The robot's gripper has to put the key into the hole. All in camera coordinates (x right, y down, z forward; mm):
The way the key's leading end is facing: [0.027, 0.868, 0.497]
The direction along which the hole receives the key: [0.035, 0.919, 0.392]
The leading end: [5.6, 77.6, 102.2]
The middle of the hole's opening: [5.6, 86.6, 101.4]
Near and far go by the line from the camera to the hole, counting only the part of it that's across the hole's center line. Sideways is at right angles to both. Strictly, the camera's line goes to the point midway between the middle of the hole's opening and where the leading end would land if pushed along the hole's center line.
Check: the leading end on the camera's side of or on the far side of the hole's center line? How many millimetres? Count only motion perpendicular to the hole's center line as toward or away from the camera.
4.3 mm to the far side

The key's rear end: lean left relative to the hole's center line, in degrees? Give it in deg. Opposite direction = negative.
-1

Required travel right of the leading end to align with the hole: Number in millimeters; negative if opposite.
-0.3

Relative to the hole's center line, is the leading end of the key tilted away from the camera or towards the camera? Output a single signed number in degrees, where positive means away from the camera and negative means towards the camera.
+7
